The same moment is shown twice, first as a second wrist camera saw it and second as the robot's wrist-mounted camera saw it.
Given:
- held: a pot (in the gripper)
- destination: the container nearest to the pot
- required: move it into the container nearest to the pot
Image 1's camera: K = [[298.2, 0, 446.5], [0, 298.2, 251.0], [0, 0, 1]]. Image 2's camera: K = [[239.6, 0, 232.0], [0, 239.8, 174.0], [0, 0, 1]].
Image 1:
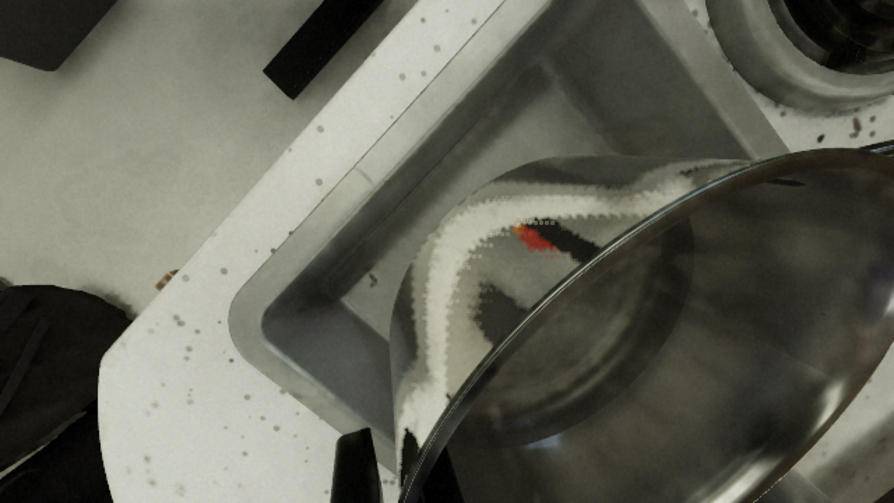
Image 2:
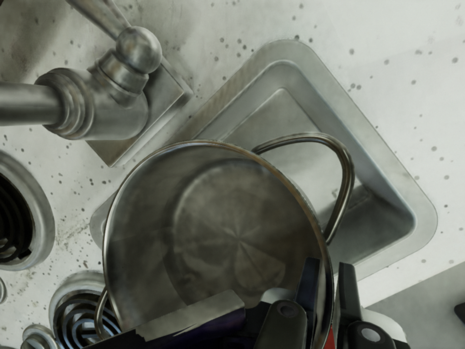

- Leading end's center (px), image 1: (534, 305)
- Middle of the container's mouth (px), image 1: (528, 275)
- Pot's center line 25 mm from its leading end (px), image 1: (576, 347)
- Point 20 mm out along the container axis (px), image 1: (543, 287)
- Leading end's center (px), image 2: (238, 239)
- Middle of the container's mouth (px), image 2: (237, 228)
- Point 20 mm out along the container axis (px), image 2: (232, 240)
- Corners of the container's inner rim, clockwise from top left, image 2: (97, 229), (285, 51), (424, 226), (204, 346)
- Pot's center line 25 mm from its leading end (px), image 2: (224, 248)
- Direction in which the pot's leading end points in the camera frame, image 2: [0.40, 0.00, 0.92]
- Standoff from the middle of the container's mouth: 26 mm
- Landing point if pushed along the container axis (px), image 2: (244, 223)
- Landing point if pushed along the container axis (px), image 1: (516, 286)
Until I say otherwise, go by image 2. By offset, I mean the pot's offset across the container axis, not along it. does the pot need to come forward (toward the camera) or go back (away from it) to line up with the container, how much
back, 6 mm
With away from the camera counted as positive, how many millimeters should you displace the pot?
6 mm
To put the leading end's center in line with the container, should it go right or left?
Left
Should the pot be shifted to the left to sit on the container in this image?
Yes
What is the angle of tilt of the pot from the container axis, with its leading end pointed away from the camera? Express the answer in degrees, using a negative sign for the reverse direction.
10
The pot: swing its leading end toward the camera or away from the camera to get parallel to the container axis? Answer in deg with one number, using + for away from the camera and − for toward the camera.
-10
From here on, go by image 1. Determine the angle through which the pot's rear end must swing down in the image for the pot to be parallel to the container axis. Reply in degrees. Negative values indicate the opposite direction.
-13
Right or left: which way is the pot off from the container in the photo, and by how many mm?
Left, 5 mm
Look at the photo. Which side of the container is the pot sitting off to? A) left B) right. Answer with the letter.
A
